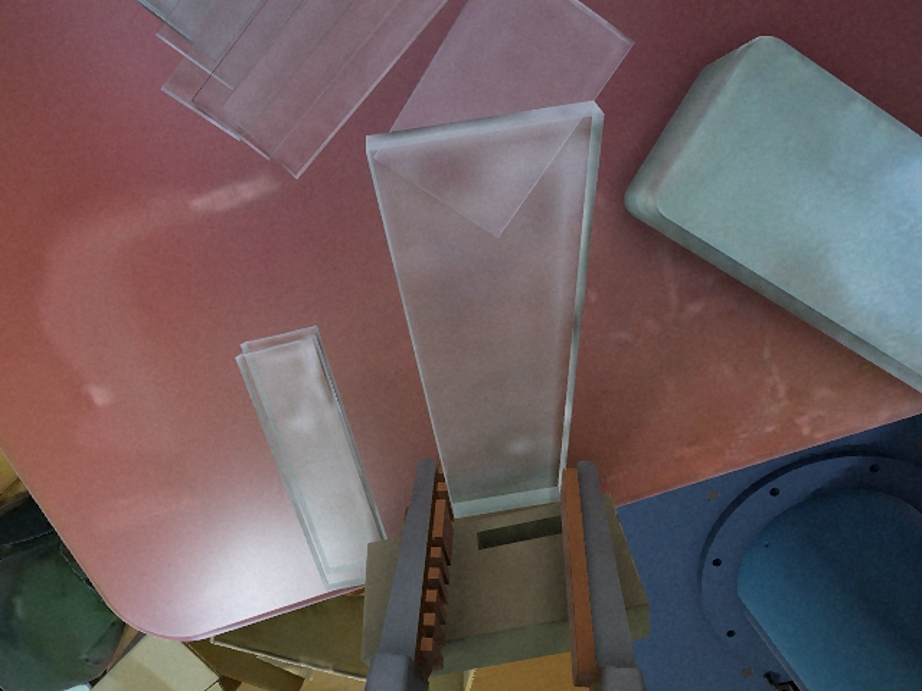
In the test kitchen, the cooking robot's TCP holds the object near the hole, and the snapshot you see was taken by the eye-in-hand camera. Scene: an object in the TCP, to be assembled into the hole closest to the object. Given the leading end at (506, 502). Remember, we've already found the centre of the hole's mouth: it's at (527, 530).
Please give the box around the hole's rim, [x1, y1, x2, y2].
[476, 511, 582, 550]
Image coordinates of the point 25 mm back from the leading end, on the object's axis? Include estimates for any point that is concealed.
(502, 446)
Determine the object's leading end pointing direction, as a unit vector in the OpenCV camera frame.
[0.10, 0.68, 0.73]
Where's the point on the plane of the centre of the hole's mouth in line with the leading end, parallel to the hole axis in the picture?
(517, 532)
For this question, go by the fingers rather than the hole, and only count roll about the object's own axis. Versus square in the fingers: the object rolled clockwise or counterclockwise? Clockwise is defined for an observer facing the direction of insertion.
Counterclockwise
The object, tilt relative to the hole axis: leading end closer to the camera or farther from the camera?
Farther
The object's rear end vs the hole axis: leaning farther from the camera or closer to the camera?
Closer
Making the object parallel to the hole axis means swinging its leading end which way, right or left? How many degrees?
7° right
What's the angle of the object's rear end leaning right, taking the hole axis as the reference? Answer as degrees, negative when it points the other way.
7
